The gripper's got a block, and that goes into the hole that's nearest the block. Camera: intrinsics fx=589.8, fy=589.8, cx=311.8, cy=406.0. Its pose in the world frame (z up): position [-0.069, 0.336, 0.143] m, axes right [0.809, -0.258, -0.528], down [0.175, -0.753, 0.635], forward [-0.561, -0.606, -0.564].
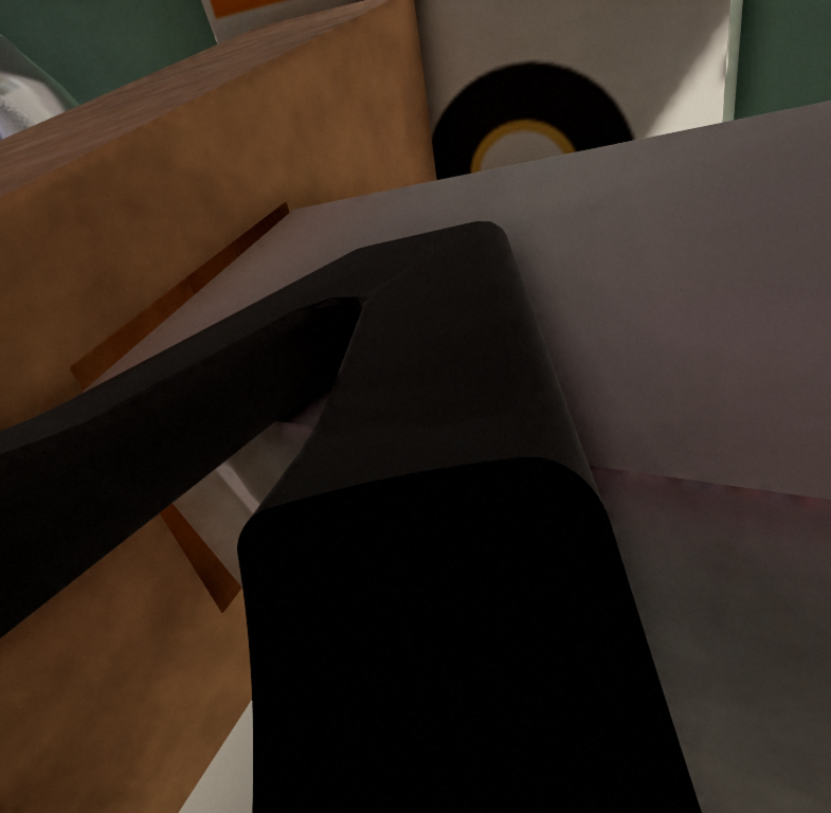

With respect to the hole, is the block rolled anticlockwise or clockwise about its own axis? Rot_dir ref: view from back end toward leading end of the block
Anticlockwise

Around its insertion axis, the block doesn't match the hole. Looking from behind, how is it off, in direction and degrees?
Counter-clockwise by 3°

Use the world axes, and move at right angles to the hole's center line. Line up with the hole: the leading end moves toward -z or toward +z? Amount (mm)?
-z, 0.3 mm

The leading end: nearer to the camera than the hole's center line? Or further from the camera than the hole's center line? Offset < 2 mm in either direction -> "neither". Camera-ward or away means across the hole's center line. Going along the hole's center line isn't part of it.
neither

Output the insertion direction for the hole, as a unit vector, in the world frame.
[-1.00, 0.00, 0.00]

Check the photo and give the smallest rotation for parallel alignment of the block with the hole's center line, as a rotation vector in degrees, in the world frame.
[0, 3, -12]

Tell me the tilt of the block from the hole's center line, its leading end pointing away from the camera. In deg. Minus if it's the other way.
+11

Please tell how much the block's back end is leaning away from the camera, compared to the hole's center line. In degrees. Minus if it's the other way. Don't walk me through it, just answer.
-11

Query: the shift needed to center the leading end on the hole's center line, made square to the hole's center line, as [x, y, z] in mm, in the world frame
[0.0, 0.4, -0.3]

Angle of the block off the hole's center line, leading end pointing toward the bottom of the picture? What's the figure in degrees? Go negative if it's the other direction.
+5

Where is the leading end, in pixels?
(288, 424)

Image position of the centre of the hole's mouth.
(253, 413)

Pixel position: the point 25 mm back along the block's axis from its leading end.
(428, 438)

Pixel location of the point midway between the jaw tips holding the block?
(501, 451)

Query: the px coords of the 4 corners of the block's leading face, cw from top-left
(80, 393), (295, 208), (410, 443), (281, 636)

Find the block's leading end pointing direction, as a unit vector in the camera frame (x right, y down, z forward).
[-0.71, -0.05, 0.70]

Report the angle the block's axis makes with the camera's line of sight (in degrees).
43 degrees

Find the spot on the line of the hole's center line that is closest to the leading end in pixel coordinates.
(288, 421)
